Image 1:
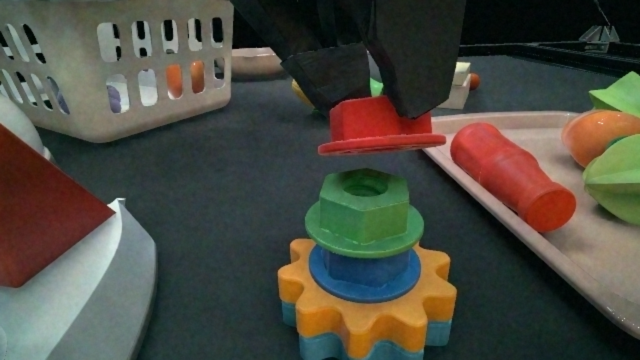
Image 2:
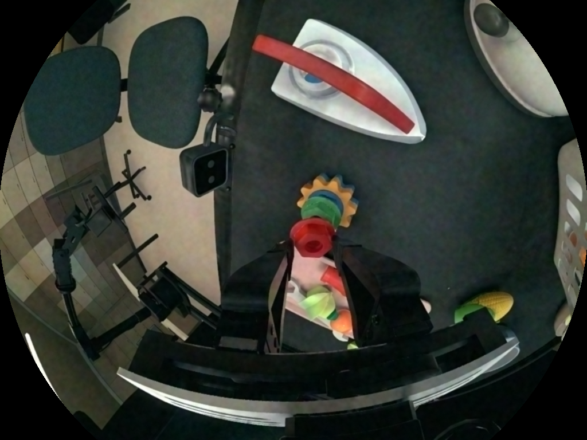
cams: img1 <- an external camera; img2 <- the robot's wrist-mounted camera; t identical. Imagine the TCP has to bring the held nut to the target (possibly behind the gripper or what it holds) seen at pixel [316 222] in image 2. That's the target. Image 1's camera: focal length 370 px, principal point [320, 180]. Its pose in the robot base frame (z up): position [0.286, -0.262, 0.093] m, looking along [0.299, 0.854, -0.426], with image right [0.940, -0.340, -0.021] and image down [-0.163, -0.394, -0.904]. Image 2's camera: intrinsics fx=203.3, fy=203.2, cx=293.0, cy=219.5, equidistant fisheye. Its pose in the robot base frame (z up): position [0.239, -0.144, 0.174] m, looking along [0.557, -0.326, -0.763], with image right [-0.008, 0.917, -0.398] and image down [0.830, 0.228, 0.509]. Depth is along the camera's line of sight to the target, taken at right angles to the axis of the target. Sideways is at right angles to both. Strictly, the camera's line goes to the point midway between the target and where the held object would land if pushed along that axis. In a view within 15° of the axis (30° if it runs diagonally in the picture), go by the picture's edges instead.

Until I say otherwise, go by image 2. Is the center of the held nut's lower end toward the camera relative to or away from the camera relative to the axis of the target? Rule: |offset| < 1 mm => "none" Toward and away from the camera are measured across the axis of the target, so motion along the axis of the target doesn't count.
Away
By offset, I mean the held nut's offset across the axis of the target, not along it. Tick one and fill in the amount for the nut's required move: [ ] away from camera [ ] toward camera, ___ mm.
Toward camera, 4.3 mm
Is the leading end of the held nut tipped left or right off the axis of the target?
Left
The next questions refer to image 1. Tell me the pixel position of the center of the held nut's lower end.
[380, 150]
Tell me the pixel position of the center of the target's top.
[364, 185]
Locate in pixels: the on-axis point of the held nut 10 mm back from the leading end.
[378, 113]
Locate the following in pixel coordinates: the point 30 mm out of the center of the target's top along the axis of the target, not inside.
[368, 76]
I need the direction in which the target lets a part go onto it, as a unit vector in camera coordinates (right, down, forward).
[0.02, 0.90, 0.43]
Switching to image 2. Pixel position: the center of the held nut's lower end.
[312, 234]
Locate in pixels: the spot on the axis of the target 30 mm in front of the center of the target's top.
[302, 246]
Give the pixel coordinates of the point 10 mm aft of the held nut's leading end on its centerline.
[313, 244]
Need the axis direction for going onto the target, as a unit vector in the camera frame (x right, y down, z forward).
[0.40, -0.51, 0.76]
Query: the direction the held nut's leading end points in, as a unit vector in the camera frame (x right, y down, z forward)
[-0.01, -0.63, 0.78]
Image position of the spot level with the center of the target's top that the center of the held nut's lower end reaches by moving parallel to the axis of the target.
[316, 227]
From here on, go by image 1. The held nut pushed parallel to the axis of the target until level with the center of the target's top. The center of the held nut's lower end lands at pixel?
[379, 182]
